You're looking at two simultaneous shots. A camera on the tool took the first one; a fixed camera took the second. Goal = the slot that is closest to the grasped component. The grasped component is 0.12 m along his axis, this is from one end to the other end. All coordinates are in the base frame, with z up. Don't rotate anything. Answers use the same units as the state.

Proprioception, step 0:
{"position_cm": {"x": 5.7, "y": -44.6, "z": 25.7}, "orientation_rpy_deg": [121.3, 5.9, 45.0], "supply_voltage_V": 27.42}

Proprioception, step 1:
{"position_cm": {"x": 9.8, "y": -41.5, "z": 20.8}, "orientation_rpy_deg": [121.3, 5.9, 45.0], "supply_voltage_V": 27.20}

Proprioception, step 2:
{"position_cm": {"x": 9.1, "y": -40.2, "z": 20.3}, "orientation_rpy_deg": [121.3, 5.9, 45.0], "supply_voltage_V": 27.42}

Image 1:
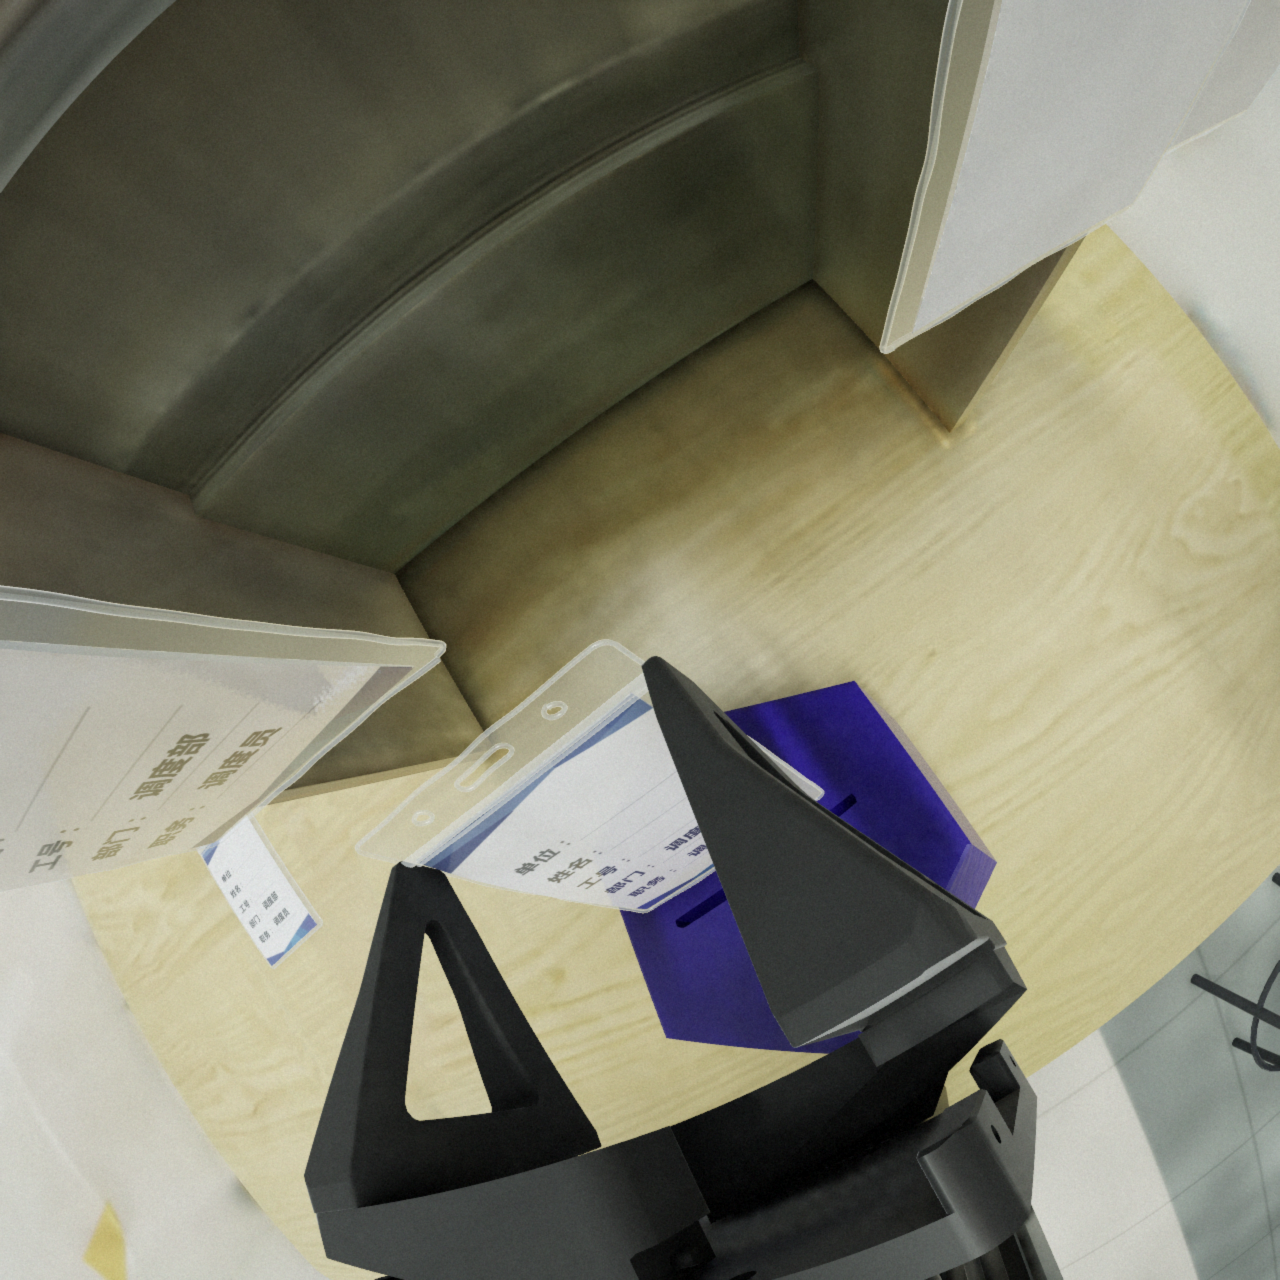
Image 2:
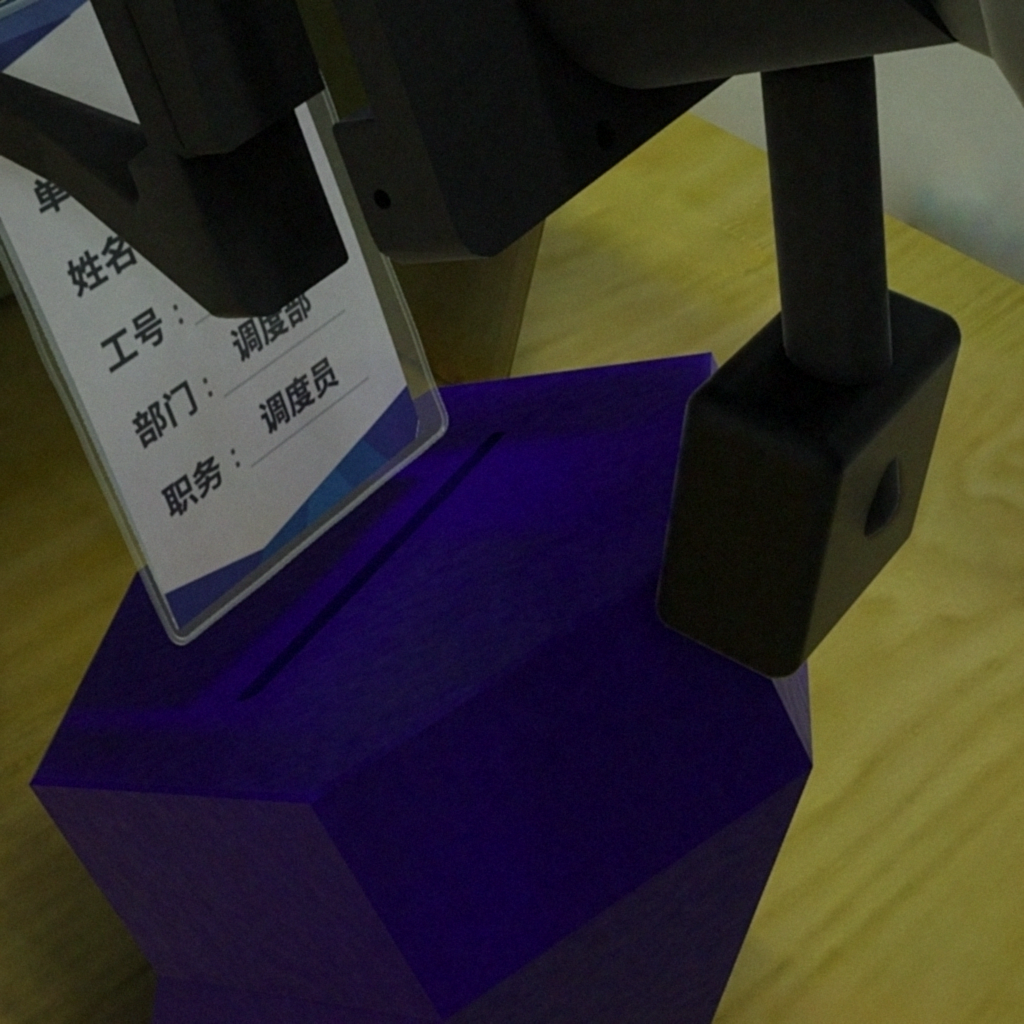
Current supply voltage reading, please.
27.42 V
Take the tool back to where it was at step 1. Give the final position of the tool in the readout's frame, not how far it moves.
{"x": 9.8, "y": -41.5, "z": 20.8}
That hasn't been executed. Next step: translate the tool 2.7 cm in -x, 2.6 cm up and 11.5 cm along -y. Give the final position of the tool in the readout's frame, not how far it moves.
{"x": 6.4, "y": -51.7, "z": 22.9}
